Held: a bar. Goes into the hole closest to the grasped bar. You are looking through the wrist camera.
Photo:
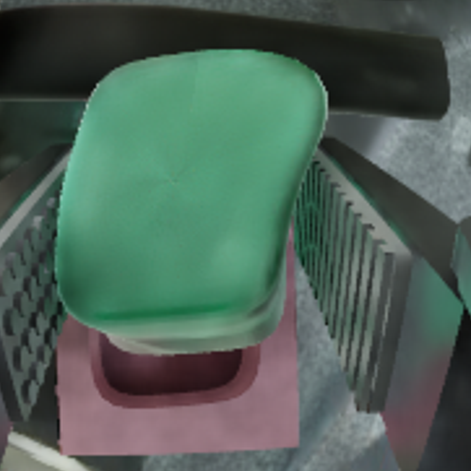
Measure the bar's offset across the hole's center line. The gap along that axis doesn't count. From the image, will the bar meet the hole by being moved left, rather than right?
Yes
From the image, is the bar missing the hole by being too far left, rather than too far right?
No
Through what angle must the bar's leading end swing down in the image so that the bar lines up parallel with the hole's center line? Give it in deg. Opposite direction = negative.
-4.0
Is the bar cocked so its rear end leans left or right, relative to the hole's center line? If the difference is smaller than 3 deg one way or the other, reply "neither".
left
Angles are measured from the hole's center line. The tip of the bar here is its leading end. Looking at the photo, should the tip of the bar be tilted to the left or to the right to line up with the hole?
To the left.
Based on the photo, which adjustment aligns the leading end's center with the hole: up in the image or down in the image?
down
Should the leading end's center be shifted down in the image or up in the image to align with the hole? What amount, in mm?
12.5 mm down
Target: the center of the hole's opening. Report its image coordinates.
(176, 306)
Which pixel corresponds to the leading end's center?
(193, 245)
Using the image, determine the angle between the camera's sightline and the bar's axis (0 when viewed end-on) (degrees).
12.9
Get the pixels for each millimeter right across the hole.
4.0
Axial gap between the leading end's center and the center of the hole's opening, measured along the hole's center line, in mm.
Unclear from nearly end-on: probably 18 to 32 mm. A side view would help.
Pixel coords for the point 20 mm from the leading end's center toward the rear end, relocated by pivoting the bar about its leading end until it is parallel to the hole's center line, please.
(201, 228)
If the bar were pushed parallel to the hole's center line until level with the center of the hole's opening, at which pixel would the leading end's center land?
(187, 257)
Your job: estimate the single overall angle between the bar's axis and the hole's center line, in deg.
6.5
